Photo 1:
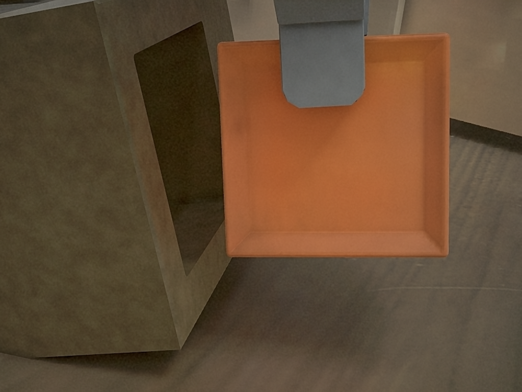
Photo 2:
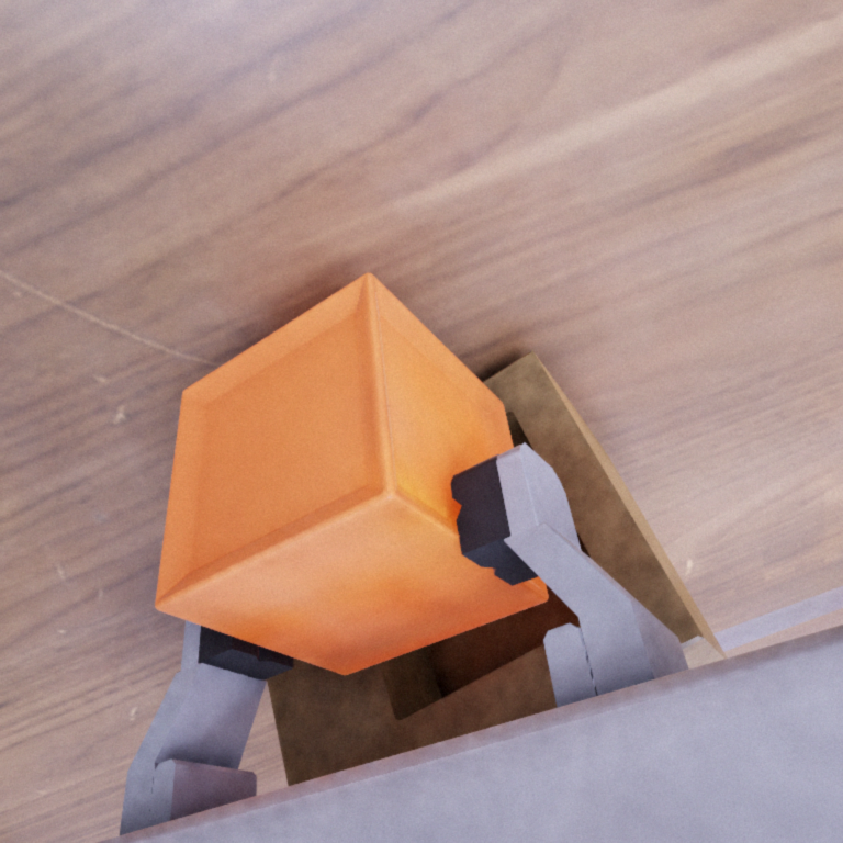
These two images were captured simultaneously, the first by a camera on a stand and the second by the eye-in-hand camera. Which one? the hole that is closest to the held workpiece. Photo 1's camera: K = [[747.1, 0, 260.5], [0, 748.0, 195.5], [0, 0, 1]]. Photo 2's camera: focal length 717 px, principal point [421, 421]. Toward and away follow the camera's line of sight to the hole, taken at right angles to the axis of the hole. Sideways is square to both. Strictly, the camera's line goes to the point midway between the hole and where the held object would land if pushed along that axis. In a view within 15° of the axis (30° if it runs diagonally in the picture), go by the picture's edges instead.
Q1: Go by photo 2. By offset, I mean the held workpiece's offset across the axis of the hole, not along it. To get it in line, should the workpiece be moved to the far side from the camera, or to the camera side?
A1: To the camera side, 3 mm.
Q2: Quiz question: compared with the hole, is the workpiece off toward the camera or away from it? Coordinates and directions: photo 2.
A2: Away from it
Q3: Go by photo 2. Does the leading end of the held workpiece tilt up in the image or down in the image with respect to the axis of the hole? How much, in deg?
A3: 1° down
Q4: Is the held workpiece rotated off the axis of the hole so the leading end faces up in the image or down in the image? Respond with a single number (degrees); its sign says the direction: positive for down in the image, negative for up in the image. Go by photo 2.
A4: 1
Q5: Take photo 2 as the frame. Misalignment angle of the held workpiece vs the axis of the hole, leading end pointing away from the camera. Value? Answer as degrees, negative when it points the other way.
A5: -8
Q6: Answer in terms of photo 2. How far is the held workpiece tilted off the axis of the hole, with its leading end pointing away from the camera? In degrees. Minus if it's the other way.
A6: -8
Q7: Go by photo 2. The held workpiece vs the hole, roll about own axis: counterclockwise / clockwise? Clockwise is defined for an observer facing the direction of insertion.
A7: clockwise
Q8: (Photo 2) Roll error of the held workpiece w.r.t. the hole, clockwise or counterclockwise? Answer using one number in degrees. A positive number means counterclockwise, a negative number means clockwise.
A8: -10
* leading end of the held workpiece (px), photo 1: [239, 141]
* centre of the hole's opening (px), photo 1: [194, 138]
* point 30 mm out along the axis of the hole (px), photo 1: [299, 124]
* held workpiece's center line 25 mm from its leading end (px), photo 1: [330, 139]
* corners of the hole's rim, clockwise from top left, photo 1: [132, 54], [202, 20], [238, 197], [186, 278]
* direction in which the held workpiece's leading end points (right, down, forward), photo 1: [-0.99, 0.01, 0.15]
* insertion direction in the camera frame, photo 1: [-0.96, 0.10, 0.25]
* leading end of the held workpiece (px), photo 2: [427, 535]
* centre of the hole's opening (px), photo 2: [457, 556]
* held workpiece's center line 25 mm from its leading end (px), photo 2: [362, 493]
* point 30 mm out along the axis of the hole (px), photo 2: [396, 520]
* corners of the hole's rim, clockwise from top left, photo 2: [335, 519], [511, 409], [616, 605], [396, 722]
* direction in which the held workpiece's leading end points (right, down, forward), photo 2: [0.56, 0.46, 0.68]
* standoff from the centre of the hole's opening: 12 mm
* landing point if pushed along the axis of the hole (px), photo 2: [450, 549]
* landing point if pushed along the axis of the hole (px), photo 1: [197, 146]
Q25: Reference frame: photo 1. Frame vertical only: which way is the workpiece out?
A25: Toward the bottom
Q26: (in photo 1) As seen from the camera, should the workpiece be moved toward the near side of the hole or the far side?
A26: near
